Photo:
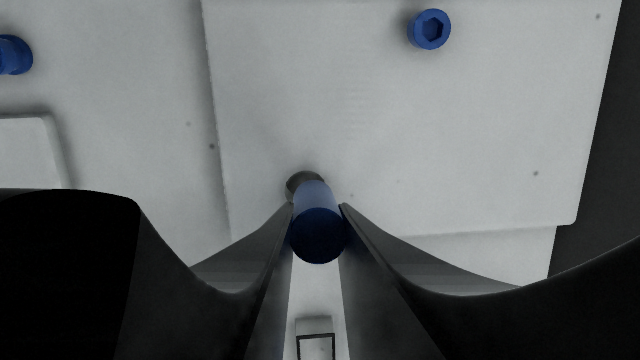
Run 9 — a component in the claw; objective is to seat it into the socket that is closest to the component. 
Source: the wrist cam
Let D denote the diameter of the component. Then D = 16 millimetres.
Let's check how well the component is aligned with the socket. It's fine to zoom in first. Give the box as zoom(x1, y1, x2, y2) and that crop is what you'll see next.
zoom(220, 170, 410, 360)
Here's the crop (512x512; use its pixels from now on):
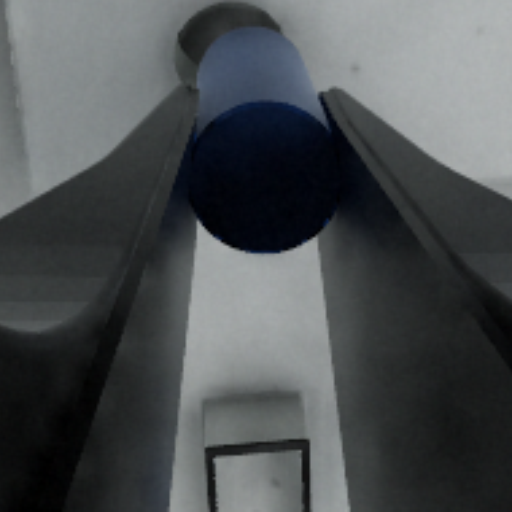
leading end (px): (252, 79)
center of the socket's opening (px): (231, 56)
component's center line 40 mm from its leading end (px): (261, 153)
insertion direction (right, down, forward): [-0.08, -0.34, 0.94]
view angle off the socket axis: 22 deg
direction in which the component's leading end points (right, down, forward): [-0.04, -0.15, 0.99]
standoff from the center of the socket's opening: 4.6 mm
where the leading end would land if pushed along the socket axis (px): (250, 67)
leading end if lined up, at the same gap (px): (232, 67)
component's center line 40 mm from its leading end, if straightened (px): (275, 218)
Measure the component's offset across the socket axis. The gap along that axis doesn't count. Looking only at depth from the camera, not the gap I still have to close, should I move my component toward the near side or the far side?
Toward the near side.
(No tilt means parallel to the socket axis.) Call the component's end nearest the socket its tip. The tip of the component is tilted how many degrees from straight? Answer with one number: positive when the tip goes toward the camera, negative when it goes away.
-11°
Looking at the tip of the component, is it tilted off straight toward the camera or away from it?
Away
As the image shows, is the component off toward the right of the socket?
Yes
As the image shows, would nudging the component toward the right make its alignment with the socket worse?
Yes
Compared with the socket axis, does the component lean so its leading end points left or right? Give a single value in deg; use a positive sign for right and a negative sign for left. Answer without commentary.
1
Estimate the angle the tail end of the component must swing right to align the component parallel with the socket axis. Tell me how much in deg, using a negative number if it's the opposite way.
1
